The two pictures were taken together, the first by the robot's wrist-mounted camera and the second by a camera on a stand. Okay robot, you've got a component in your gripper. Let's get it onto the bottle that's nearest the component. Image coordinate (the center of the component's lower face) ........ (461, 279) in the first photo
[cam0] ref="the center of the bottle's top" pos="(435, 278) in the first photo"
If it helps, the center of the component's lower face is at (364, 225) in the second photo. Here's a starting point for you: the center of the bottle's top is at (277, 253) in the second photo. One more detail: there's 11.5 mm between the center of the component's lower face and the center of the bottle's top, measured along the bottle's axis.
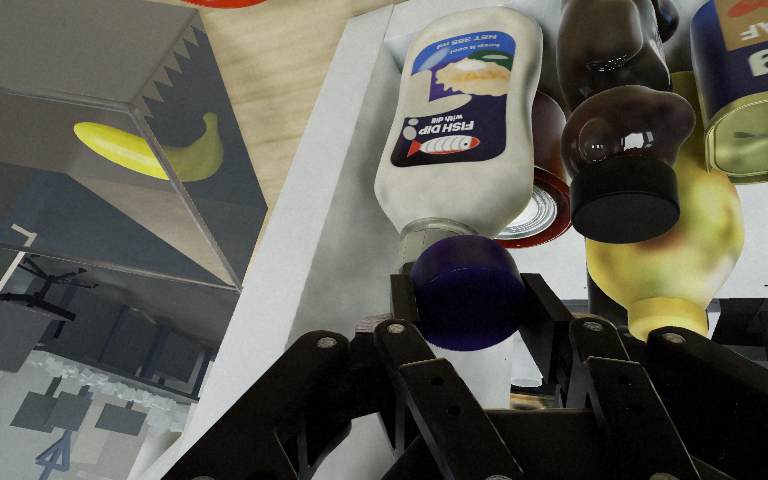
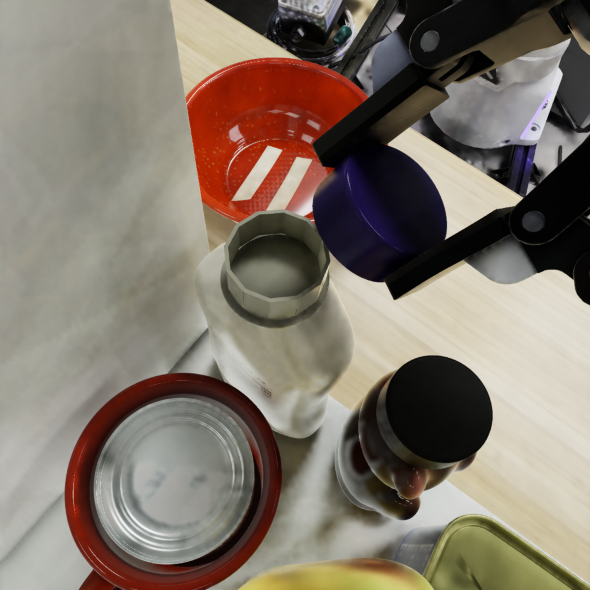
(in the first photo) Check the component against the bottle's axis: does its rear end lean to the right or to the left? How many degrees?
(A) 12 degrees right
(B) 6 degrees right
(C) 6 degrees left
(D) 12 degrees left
A

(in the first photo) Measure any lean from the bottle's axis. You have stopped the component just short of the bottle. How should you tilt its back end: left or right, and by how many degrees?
Left, 12°

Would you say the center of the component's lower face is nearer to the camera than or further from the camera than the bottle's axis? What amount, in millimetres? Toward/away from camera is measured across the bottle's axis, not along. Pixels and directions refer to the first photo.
26.7 mm nearer

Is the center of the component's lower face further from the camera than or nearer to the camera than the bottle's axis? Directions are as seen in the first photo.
Nearer

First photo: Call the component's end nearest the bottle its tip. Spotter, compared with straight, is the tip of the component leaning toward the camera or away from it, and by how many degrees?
Away from the camera, 24°

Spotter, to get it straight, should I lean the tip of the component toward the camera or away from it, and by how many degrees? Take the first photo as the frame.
Toward the camera, 24°
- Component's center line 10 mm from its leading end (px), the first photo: (466, 297)
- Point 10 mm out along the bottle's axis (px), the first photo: (432, 299)
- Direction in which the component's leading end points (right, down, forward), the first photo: [-0.02, -0.58, 0.81]
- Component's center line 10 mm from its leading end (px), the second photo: (384, 210)
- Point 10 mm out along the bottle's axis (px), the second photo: (278, 238)
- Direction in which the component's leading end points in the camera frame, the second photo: [-0.51, 0.38, 0.77]
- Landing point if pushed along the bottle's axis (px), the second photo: (358, 243)
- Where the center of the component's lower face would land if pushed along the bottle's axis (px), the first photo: (465, 252)

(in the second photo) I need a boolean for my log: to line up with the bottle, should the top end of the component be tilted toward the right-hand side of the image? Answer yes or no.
no

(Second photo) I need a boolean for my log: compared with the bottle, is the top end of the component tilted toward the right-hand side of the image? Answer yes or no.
yes

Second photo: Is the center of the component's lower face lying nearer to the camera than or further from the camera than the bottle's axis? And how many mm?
10.4 mm further

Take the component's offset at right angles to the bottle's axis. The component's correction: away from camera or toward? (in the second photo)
Toward the camera.

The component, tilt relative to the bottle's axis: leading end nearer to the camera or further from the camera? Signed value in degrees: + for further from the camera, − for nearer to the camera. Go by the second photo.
-7

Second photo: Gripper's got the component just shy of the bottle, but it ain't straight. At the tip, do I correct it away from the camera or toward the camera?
Away
